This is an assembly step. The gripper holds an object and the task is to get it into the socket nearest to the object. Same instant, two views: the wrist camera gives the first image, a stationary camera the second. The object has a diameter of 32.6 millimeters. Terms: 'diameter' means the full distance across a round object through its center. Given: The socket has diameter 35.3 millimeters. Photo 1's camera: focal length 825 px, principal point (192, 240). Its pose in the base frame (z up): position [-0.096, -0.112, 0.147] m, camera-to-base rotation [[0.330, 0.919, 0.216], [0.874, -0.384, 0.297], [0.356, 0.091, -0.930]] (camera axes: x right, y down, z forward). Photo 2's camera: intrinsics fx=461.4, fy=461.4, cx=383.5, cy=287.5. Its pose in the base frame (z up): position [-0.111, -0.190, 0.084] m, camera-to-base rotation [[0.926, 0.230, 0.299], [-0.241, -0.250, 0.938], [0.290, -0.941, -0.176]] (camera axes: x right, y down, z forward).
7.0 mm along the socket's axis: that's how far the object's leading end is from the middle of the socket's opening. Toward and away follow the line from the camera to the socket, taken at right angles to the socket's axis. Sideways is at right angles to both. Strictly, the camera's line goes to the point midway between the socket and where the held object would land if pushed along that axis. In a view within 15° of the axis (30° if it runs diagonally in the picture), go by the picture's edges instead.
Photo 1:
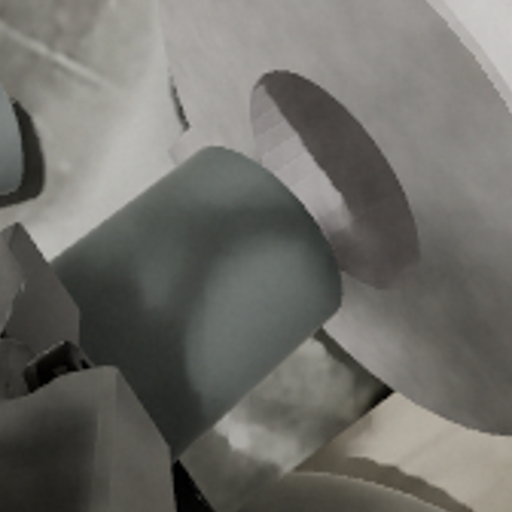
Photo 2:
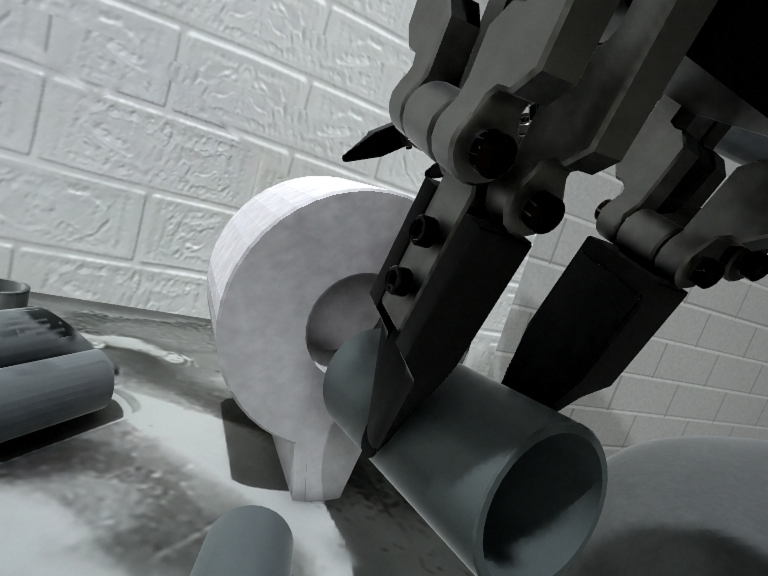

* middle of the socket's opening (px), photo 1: (327, 184)
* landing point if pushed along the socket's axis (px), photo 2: (365, 370)
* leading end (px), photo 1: (262, 234)
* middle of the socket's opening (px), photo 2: (362, 328)
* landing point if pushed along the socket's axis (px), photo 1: (298, 210)
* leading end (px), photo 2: (373, 380)
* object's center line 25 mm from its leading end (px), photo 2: (417, 413)
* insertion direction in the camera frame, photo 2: [-0.39, -0.28, 0.88]
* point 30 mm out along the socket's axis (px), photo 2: (403, 372)
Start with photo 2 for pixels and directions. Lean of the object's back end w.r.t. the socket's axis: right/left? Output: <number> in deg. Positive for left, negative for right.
-8
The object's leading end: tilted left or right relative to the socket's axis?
left
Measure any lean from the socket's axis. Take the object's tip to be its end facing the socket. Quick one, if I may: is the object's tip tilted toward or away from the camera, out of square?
Away
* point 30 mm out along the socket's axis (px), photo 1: (151, 301)
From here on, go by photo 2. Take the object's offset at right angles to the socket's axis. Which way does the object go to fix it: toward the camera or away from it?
Toward the camera, 12 mm.
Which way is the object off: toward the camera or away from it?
Away from the camera, 12 mm.
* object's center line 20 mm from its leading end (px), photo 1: (167, 313)
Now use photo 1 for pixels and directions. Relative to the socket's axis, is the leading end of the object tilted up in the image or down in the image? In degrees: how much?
5 degrees up
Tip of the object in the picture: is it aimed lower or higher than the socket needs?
higher
